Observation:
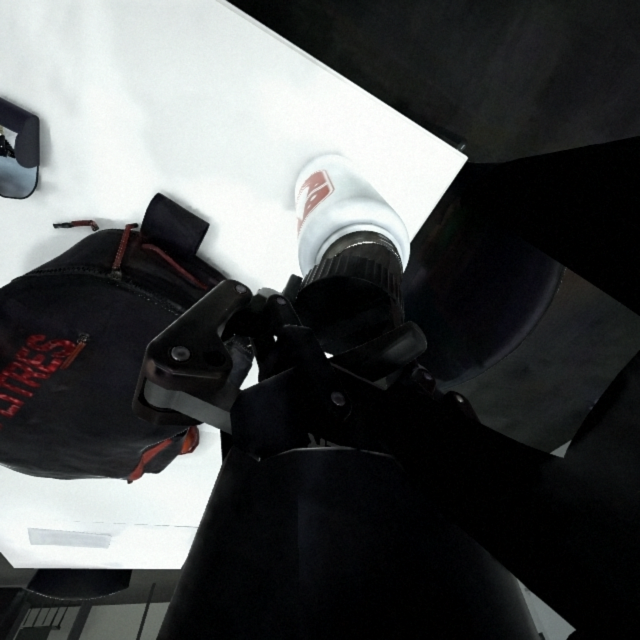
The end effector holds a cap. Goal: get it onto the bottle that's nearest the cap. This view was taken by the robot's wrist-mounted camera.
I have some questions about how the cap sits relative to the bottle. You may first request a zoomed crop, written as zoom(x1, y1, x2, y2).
zoom(230, 190, 460, 420)
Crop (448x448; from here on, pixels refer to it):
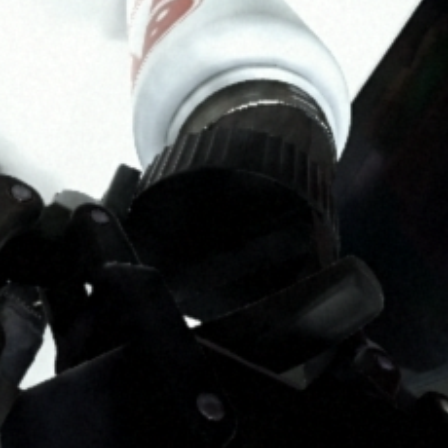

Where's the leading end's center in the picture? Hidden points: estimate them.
(234, 213)

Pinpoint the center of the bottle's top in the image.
(259, 175)

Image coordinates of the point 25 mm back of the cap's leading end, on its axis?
(224, 263)

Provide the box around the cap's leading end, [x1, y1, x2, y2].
[138, 125, 336, 282]

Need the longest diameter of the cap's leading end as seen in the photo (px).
199

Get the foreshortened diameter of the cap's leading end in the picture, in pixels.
155

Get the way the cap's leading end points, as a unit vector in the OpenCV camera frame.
[0.19, -0.68, 0.71]

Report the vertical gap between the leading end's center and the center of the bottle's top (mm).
16

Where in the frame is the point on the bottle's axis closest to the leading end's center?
(268, 198)

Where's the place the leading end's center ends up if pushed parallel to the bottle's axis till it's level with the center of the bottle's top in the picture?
(227, 189)

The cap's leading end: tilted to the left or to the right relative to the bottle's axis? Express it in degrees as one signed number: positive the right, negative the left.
16.1

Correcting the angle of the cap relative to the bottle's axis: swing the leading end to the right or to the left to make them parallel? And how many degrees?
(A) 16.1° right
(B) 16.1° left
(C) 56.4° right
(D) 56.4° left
B
